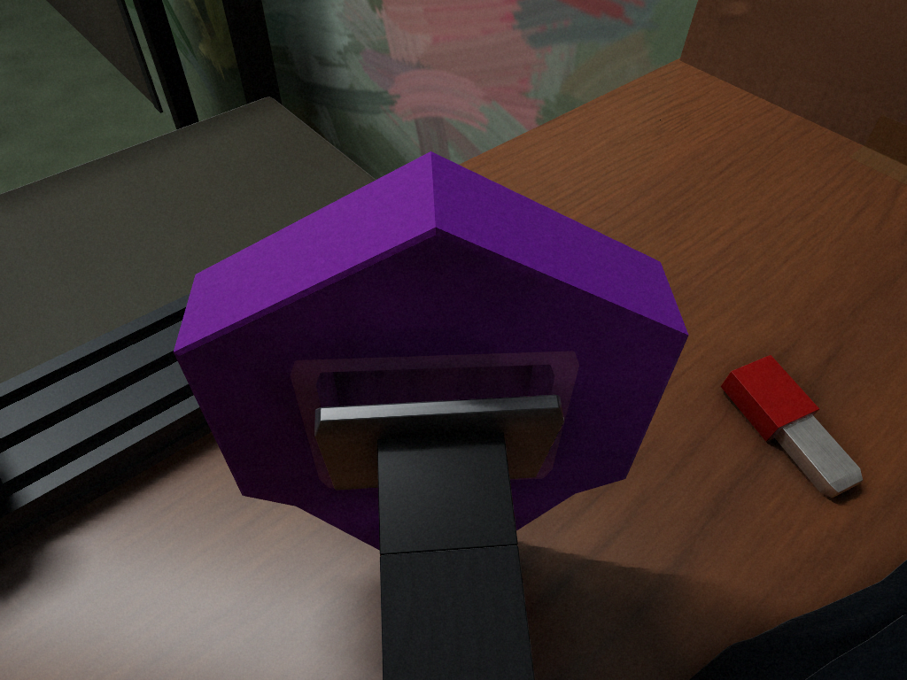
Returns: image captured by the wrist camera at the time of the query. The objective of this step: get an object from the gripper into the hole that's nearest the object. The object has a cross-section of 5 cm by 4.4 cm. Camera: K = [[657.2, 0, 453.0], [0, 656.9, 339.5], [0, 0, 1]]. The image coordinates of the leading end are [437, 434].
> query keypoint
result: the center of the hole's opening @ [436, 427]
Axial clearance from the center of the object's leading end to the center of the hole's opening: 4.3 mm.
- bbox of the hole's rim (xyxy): [312, 364, 557, 479]
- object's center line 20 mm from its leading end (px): [443, 522]
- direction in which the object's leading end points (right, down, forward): [-0.08, -0.87, 0.49]
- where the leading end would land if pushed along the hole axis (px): [436, 418]
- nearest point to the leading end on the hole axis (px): [437, 443]
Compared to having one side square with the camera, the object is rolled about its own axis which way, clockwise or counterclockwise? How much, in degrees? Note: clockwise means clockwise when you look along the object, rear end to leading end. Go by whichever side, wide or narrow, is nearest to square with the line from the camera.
3° clockwise
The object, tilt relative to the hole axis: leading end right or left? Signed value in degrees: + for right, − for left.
-1
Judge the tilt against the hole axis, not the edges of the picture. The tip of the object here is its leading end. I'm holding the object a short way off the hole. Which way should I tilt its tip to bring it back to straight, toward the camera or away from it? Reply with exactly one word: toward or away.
away
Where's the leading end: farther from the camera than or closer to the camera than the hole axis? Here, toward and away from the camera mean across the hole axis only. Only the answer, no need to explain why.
closer
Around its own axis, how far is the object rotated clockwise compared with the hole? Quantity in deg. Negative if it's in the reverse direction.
1
